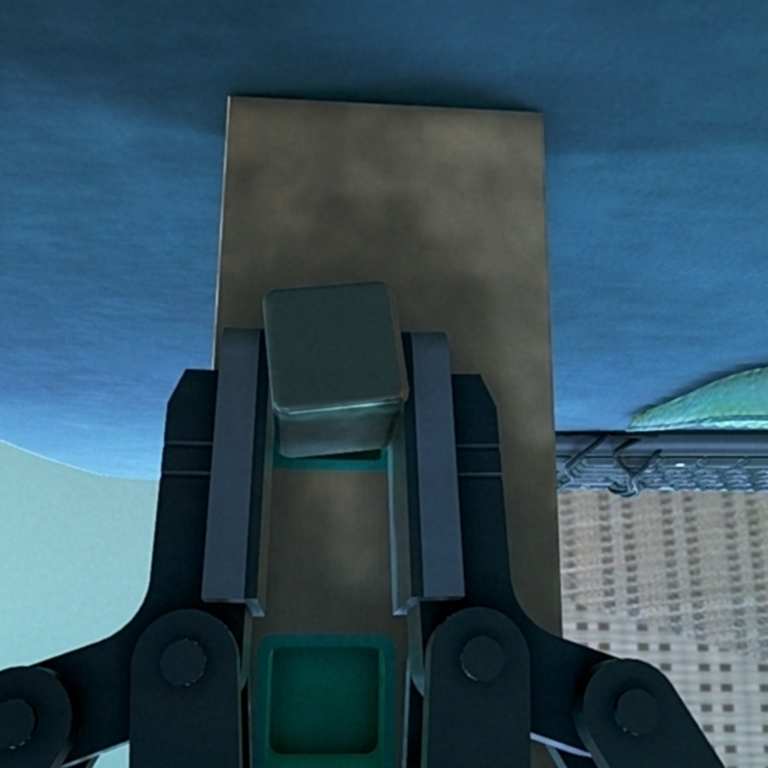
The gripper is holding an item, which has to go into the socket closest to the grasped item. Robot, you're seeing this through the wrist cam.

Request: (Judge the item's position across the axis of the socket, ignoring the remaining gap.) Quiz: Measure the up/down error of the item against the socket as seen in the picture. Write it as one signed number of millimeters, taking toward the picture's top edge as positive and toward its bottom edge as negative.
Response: -2.2 mm
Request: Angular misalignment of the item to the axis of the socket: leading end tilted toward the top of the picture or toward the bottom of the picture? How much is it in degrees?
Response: Down, 7°
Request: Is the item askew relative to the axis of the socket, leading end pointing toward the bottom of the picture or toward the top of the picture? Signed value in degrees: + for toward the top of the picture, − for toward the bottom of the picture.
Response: -7
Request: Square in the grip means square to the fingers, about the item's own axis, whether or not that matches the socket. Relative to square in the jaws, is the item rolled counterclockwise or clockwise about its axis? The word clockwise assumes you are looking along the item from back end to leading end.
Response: Counterclockwise
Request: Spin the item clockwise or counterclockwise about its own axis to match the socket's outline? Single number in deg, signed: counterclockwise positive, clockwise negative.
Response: -8
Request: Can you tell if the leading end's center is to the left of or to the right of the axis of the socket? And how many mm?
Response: Left, 0.7 mm
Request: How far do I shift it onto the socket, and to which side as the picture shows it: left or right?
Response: 0.7 mm to the right
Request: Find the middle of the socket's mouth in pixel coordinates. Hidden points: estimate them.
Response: (333, 405)
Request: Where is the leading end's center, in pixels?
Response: (330, 400)
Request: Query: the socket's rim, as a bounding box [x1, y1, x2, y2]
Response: [276, 351, 387, 460]
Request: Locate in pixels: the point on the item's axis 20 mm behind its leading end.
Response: (334, 351)
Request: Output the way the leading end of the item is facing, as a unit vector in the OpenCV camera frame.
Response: [-0.09, 0.35, 0.93]
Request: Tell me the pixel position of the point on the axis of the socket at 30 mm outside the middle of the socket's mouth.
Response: (336, 362)
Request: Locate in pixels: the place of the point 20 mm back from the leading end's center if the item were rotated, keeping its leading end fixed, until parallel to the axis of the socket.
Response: (332, 368)
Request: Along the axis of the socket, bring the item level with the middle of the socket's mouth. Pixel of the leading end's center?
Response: (328, 417)
